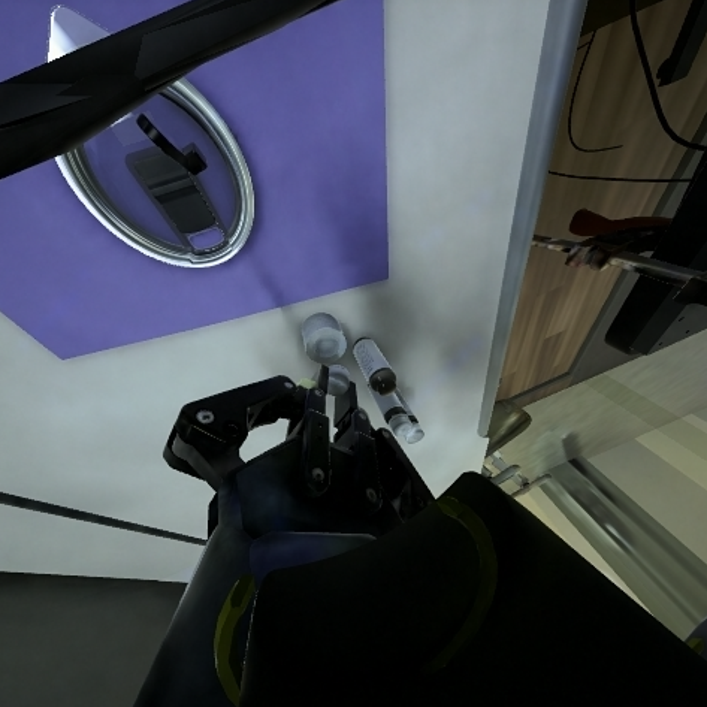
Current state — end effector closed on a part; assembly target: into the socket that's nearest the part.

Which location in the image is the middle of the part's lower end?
(336, 376)

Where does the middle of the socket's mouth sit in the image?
(326, 347)

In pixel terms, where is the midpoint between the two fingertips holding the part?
(332, 382)

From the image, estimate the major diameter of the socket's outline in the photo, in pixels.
26 px

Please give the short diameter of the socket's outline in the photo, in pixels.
22 px

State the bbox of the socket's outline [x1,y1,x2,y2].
[313, 335, 339, 357]

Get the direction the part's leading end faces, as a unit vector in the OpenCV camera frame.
[-0.04, -0.53, 0.85]

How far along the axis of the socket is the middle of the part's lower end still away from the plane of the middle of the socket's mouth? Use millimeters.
28.4 mm

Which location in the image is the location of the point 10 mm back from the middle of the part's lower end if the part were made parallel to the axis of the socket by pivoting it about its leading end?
(339, 384)

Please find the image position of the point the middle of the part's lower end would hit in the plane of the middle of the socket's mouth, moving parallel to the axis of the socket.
(329, 356)

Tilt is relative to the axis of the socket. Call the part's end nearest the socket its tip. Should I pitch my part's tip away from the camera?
No.

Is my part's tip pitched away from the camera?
Yes.

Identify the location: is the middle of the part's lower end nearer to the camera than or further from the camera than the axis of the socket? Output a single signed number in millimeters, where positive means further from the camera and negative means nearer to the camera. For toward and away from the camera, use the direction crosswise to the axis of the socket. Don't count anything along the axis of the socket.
10.3

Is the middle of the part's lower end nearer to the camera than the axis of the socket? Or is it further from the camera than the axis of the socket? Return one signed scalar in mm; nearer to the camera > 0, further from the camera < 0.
-10.3

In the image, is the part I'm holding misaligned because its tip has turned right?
Yes

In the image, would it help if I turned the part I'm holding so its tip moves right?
No
